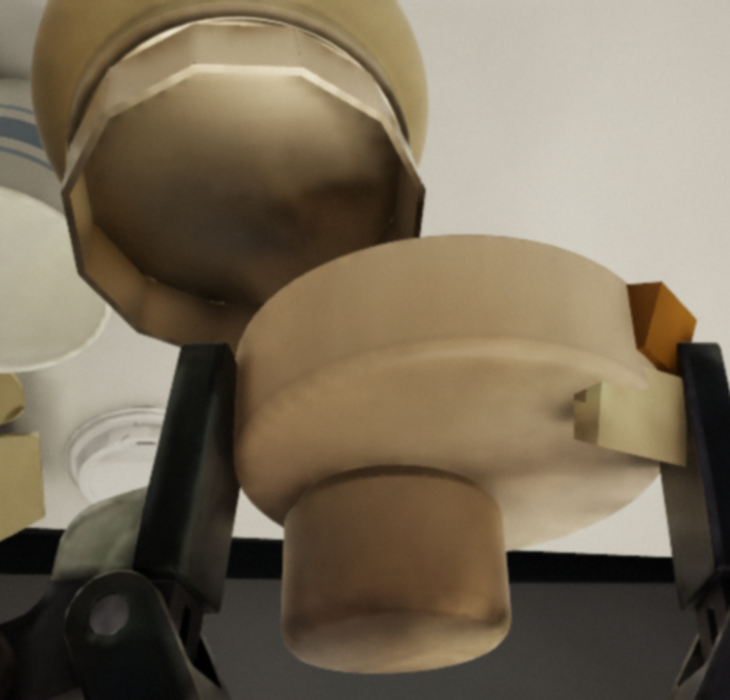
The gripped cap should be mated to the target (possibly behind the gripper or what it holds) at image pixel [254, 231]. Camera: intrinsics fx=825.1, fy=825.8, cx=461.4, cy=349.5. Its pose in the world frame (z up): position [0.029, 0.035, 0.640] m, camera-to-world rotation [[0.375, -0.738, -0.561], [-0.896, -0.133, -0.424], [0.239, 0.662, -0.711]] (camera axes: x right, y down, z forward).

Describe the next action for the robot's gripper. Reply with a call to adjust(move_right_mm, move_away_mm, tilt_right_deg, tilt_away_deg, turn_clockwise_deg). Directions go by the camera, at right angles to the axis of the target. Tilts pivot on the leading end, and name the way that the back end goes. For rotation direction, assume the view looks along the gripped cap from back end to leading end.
adjust(-29.4, -18.1, 10, -10, 0)
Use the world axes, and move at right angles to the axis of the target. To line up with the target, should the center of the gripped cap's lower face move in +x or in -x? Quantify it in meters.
0.0025 m +x
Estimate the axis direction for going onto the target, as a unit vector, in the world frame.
[0.00, 0.00, -1.00]
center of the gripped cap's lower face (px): (449, 373)
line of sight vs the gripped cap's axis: 56 deg
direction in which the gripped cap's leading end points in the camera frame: [-0.07, -0.81, 0.59]
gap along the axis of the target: 0.0309 m
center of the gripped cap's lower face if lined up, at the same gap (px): (265, 336)
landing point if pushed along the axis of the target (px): (415, 272)
